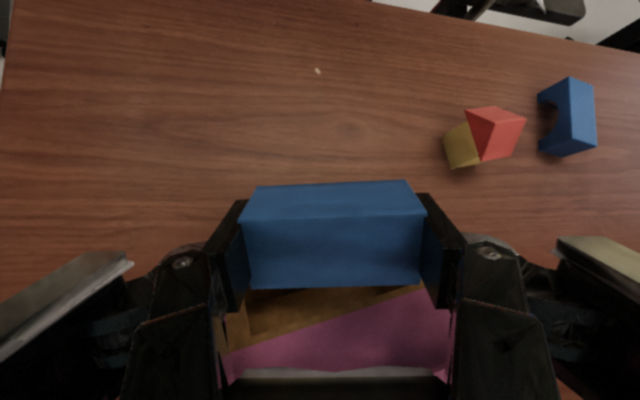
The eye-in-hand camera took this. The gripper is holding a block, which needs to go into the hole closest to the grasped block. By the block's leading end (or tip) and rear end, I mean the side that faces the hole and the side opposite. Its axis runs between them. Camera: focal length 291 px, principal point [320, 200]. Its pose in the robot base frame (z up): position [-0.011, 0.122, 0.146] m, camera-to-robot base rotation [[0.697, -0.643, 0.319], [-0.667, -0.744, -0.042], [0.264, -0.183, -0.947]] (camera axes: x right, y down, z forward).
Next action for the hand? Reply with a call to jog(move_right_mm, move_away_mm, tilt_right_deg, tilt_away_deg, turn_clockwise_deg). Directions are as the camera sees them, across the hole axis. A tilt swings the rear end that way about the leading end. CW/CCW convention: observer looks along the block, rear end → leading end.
jog(-5.3, 2.3, 0, 0, -22)

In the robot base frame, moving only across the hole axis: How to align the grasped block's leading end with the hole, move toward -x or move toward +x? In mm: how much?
-x, 2.6 mm

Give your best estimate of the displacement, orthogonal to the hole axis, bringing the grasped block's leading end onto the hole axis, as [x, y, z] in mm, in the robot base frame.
[-2.6, 4.0, -3.3]

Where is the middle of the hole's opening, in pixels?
[321, 280]

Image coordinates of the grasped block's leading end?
[333, 262]

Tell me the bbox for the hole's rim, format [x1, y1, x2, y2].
[239, 242, 410, 337]

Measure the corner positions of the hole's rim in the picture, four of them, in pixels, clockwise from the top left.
[239, 277], [370, 242], [410, 284], [249, 337]

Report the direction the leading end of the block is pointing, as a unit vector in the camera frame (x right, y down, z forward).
[0.06, 0.90, 0.42]

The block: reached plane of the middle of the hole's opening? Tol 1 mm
no

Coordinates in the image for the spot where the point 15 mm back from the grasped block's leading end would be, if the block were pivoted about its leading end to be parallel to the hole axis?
[332, 229]

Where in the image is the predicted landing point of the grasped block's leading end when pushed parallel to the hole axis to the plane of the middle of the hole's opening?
[334, 283]
